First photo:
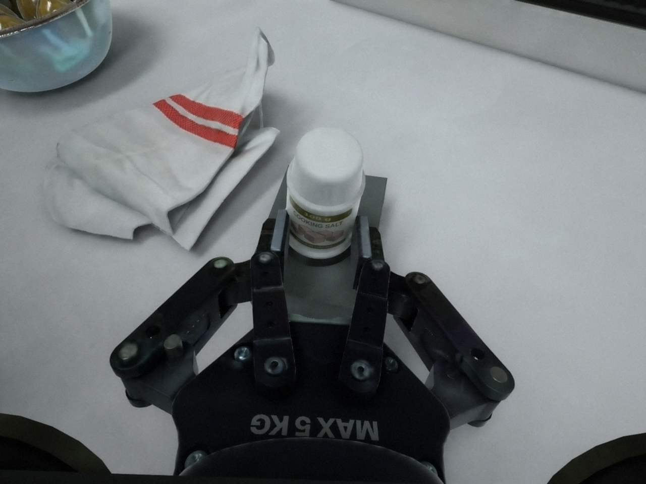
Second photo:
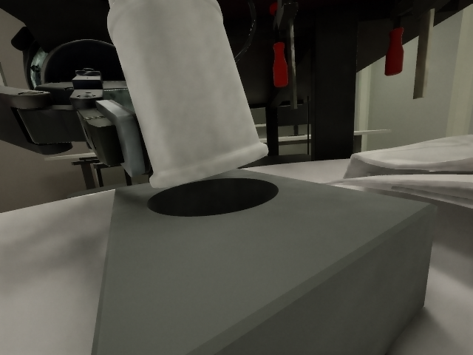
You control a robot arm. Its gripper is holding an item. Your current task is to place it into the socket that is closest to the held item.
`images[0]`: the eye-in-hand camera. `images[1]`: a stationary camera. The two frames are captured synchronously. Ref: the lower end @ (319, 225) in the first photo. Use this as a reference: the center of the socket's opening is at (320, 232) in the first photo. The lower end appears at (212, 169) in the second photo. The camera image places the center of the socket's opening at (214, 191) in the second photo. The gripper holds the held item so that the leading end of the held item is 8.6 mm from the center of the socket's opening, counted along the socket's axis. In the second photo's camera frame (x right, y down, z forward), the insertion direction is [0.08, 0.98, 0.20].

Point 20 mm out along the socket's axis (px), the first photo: (318, 212)
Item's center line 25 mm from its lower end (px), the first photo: (322, 203)
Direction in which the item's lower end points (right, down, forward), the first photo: [-0.07, 0.41, 0.91]
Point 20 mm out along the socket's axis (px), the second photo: (209, 139)
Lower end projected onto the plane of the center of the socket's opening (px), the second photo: (214, 191)
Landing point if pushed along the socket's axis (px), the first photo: (320, 233)
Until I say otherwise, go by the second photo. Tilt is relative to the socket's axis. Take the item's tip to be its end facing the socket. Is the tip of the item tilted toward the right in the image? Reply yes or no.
yes
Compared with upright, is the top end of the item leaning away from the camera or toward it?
away
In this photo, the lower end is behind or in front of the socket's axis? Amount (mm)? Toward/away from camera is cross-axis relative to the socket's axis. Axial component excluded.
0.5 mm behind
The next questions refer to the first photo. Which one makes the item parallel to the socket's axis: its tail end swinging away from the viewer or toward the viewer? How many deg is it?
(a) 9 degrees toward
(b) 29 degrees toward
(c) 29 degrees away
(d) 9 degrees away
d
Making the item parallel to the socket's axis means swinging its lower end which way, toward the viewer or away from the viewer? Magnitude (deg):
9 degrees toward
